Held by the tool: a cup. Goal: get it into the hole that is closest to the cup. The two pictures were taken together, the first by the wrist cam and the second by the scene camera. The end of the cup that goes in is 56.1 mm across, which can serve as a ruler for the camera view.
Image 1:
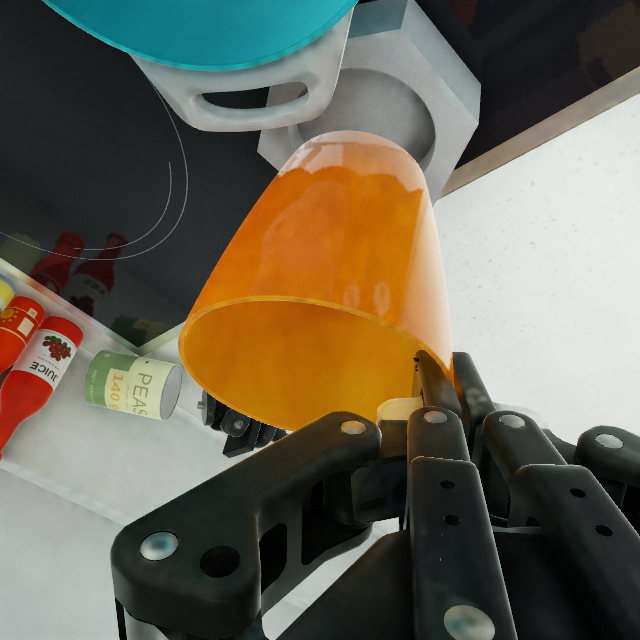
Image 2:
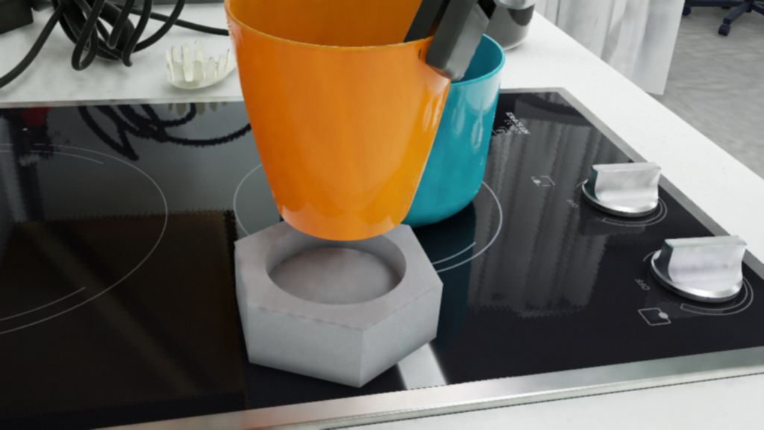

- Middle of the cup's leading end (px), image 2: (343, 202)

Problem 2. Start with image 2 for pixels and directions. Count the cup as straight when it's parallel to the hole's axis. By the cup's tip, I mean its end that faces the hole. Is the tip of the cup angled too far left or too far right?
Too far right

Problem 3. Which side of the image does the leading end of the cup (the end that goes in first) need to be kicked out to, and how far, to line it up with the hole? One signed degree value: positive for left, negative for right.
2°
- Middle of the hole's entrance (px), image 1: (360, 139)
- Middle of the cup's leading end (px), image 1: (355, 188)
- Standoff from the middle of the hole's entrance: 2.9 cm
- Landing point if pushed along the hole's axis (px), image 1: (367, 141)

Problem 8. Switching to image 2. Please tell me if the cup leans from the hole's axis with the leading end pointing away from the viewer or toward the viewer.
Away

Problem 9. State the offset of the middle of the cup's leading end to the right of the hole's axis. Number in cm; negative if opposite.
+0.2

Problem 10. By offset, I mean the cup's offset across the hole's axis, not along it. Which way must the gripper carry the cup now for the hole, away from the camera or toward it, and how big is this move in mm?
Away from the camera, 2 mm.

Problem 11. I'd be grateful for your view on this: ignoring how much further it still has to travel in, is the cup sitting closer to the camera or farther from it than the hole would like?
closer
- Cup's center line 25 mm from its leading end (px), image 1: (343, 240)
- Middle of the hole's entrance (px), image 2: (335, 261)
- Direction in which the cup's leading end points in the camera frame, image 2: [-0.03, 0.82, 0.57]
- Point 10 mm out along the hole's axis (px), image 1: (356, 154)
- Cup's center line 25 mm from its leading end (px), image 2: (344, 145)
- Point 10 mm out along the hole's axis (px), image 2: (336, 240)
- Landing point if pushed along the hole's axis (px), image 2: (340, 264)

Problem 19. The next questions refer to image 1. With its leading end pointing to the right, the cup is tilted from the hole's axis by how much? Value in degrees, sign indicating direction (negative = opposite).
-1
